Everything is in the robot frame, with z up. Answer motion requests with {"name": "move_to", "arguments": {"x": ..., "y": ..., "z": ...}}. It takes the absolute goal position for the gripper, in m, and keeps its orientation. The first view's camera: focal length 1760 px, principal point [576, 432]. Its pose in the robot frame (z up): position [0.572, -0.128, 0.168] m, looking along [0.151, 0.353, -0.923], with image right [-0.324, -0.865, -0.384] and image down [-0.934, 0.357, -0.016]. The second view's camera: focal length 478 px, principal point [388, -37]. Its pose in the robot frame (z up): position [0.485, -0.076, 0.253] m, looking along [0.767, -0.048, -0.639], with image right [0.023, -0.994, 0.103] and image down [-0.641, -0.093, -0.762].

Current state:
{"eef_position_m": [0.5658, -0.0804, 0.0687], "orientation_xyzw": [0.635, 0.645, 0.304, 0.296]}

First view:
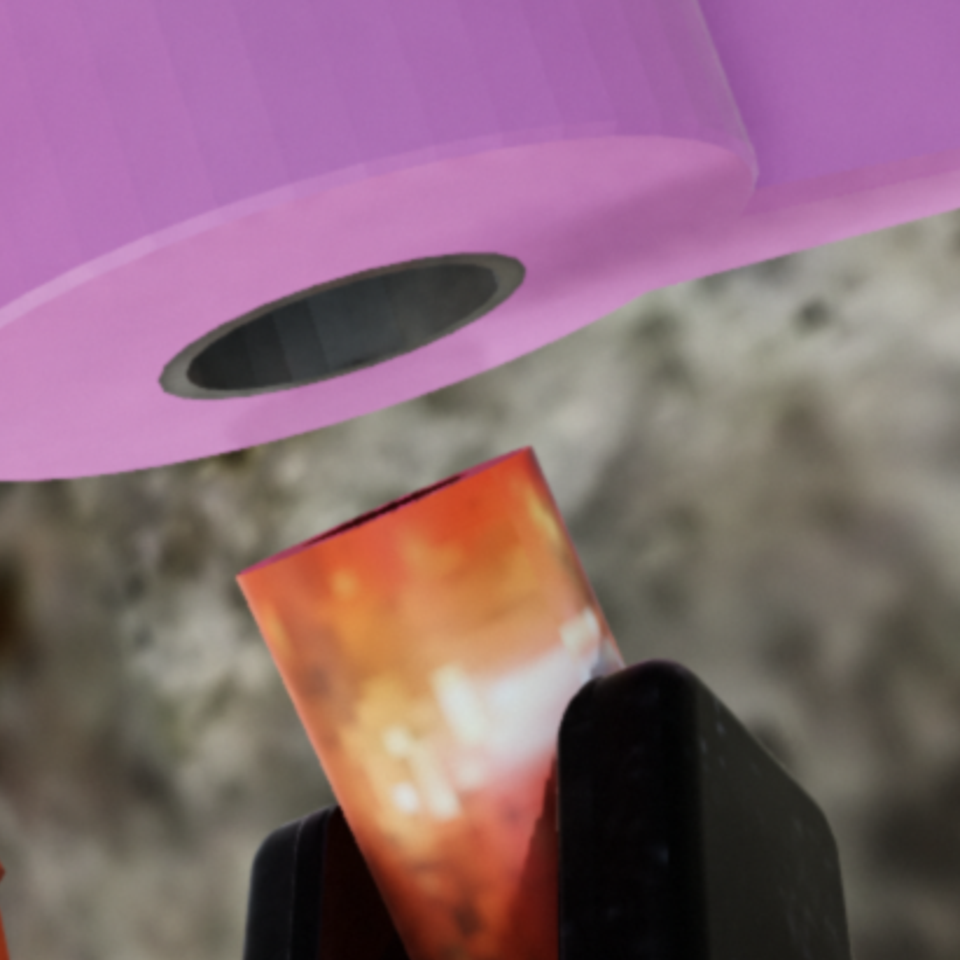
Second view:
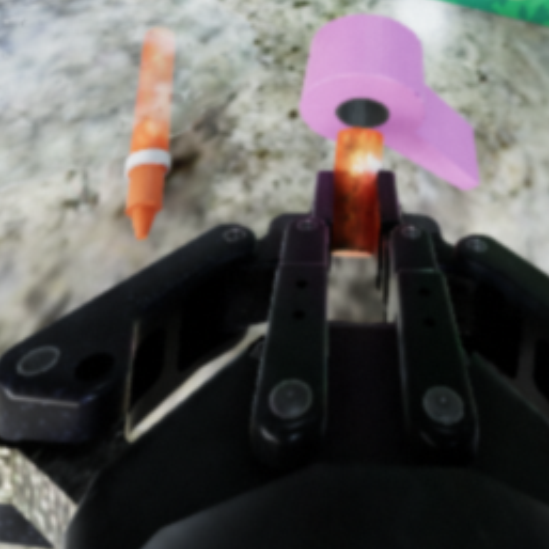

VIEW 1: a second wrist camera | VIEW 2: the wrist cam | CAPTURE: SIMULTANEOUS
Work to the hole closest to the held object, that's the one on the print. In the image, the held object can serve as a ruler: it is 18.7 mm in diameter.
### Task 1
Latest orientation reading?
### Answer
[0.635, 0.645, 0.304, 0.296]
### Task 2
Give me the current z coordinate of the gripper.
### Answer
0.0687
